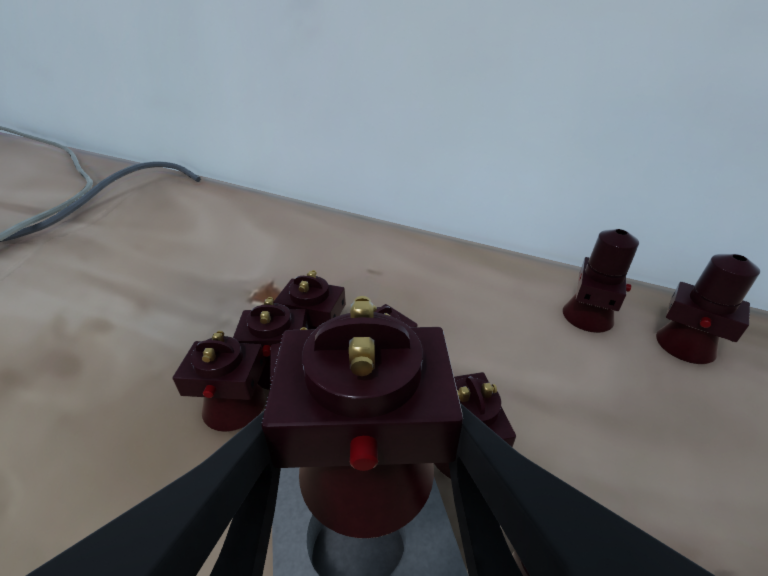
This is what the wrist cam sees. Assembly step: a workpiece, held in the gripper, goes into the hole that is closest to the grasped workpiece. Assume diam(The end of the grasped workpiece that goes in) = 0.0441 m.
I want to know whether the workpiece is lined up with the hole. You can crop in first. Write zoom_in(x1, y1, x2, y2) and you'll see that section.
zoom_in(210, 216, 570, 576)
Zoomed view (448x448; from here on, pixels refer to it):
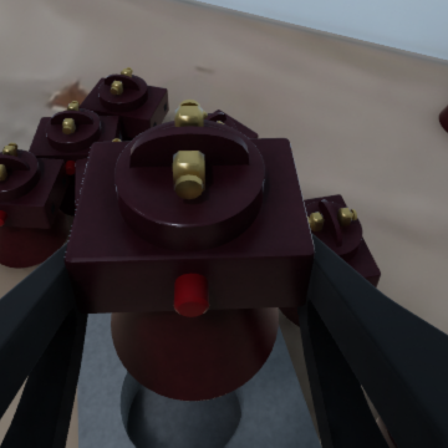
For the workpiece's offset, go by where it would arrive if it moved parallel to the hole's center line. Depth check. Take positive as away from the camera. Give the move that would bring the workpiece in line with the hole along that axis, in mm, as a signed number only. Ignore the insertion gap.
+10
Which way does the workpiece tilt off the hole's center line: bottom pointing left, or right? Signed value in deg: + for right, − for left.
0
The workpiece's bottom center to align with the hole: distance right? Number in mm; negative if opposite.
-6
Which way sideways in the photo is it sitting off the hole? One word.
right
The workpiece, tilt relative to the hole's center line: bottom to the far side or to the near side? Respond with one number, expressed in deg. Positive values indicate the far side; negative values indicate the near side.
-1
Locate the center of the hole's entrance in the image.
[182, 393]
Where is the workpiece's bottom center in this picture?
[195, 312]
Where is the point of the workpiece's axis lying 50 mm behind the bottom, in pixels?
[190, 180]
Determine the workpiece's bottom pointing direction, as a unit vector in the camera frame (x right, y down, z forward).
[-0.01, 0.81, 0.59]
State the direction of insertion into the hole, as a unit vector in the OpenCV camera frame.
[0.00, 0.80, 0.60]
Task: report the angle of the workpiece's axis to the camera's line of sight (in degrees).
30 degrees
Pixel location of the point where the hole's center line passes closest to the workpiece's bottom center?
[172, 279]
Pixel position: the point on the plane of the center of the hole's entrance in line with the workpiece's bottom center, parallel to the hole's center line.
[200, 423]
